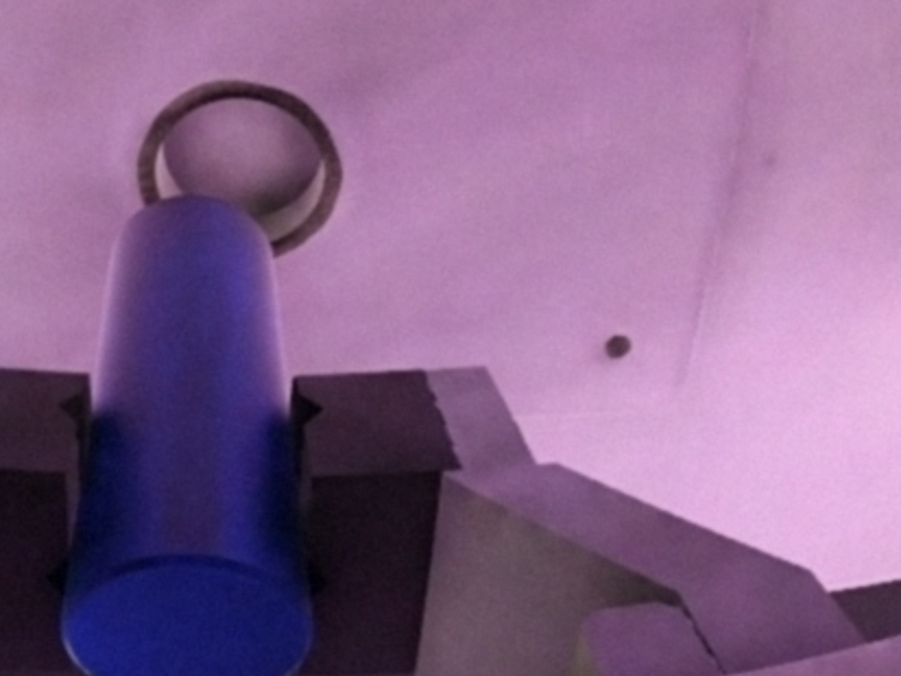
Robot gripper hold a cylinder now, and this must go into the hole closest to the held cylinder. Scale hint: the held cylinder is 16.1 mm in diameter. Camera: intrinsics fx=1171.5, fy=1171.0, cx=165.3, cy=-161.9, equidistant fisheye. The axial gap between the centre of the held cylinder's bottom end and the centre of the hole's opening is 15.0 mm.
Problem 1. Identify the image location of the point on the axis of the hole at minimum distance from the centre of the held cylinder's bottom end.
(232, 241)

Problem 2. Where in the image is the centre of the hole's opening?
(239, 176)

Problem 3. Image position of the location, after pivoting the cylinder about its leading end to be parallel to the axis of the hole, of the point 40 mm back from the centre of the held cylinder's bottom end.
(142, 535)

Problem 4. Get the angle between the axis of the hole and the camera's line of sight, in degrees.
25.6 degrees

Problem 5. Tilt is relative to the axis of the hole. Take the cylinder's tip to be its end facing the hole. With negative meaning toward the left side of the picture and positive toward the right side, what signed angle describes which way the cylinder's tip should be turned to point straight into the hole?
+4.5°

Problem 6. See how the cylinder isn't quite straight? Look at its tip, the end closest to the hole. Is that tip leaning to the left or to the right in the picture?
Left

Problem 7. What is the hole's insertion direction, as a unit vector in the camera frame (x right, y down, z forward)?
[0.10, -0.16, 0.98]

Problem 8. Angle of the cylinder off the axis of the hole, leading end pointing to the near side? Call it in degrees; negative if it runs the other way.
0.8

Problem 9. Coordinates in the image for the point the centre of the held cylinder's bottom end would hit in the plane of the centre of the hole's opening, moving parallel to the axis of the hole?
(203, 196)

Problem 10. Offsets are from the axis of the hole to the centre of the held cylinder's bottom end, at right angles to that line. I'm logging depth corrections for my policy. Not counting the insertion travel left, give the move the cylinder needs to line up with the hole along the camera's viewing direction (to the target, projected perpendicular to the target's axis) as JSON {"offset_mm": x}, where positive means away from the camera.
{"offset_mm": -3}

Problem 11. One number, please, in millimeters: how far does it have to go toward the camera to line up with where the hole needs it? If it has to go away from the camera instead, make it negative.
+3 mm

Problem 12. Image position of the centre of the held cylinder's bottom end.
(192, 263)

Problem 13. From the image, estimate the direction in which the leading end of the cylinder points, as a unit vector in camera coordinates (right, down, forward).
[0.03, -0.18, 0.98]
